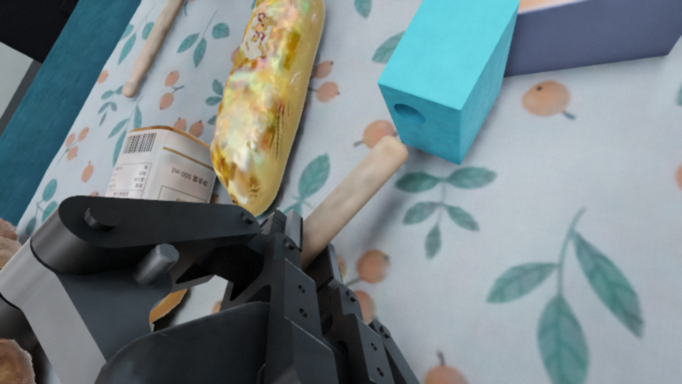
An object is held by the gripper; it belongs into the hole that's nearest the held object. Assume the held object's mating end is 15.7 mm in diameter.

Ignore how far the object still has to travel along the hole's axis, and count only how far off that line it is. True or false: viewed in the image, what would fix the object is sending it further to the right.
False
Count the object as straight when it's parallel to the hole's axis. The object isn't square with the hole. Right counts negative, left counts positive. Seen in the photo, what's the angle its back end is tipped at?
14°
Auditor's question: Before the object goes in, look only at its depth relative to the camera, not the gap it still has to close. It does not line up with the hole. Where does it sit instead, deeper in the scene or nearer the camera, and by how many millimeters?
Nearer the camera, 4 mm
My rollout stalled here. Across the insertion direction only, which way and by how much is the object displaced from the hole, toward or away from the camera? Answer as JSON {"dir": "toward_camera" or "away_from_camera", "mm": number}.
{"dir": "toward_camera", "mm": 4}
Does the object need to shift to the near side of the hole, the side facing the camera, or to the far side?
far
